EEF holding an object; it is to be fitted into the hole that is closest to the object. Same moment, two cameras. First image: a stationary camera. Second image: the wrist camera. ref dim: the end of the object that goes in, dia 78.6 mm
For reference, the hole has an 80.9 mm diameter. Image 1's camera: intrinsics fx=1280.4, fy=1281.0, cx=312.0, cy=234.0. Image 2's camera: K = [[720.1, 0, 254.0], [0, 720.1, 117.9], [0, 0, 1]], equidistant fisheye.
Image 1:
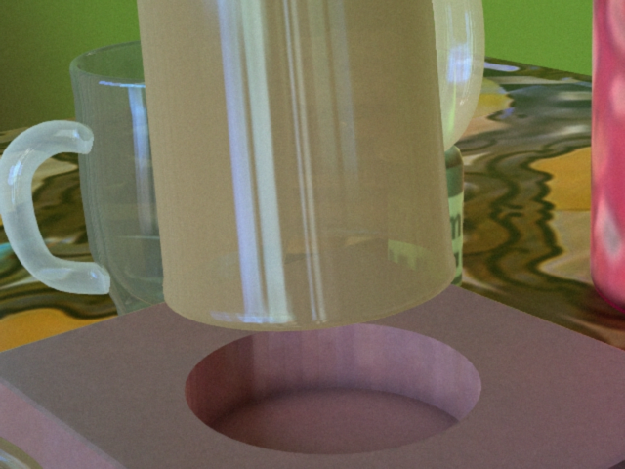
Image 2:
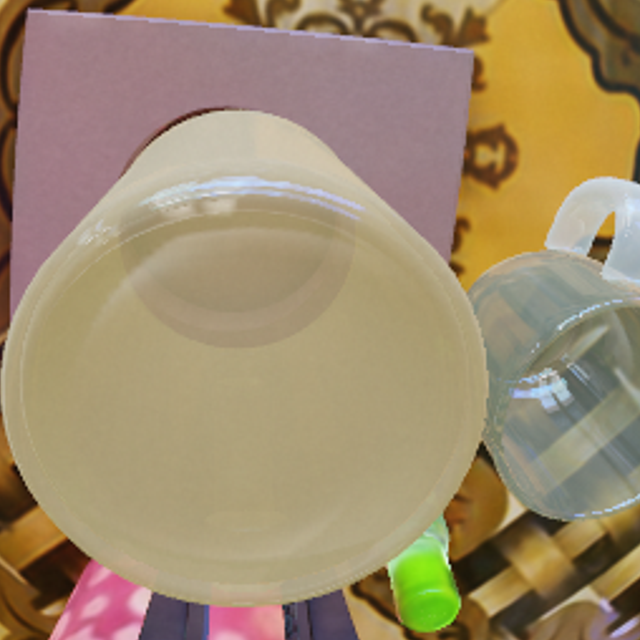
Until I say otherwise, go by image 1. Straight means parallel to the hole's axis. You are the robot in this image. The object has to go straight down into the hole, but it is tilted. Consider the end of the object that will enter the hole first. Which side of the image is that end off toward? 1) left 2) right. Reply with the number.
2
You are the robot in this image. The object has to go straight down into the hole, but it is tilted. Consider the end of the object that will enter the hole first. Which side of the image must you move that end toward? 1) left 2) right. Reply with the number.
1
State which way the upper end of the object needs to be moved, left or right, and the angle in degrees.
Right, 4 degrees
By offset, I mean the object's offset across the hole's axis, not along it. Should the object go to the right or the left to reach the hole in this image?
The right
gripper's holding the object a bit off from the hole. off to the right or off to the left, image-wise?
to the left
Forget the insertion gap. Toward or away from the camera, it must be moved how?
Toward the camera
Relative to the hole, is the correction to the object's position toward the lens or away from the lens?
Toward the lens
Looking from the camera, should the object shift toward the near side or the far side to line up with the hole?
Near side
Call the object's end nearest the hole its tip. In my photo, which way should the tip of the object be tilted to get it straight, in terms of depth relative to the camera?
Away from the camera
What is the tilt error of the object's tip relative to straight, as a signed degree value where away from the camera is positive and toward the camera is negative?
-3°
